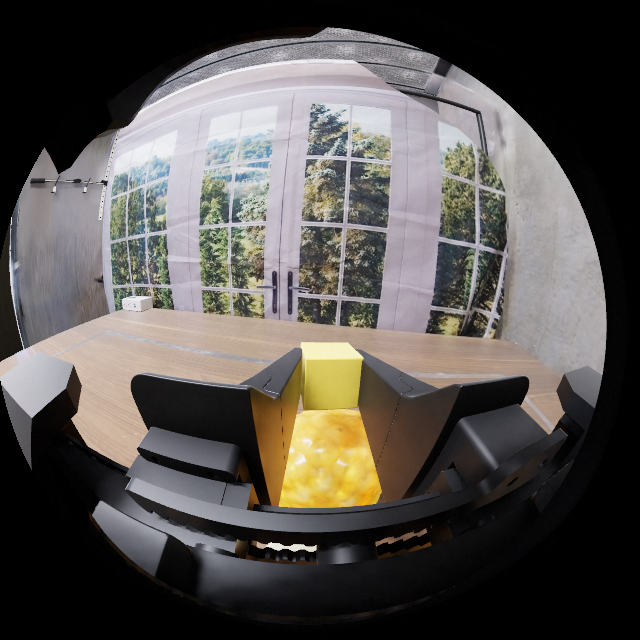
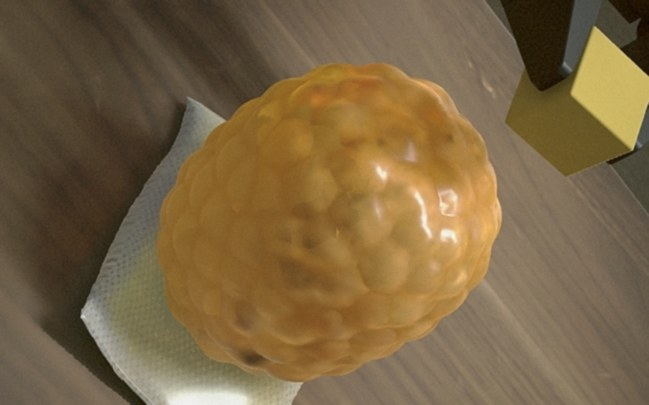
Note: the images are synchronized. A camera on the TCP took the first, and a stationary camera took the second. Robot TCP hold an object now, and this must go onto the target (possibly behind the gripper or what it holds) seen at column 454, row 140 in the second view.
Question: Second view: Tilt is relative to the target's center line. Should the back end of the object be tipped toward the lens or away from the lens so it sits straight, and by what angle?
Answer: Away from the lens, 7°
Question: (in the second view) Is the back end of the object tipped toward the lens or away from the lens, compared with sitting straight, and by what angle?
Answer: Toward the lens, 7°
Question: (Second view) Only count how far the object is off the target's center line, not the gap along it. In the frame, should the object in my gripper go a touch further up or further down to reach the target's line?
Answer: up
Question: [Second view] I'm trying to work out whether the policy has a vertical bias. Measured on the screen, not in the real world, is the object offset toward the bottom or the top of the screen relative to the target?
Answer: Bottom
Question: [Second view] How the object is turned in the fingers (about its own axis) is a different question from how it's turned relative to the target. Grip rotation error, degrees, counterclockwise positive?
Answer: +6°
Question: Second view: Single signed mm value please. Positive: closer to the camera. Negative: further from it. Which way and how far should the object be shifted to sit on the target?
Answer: 5.9
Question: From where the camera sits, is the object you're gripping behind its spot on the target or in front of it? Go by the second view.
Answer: Behind
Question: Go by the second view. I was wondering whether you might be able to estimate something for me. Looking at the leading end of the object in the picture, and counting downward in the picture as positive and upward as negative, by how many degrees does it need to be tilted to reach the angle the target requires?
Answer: +3°
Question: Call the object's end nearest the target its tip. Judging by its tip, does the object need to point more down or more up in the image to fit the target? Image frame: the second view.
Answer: down
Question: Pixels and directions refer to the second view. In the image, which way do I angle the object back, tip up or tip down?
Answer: Tip down
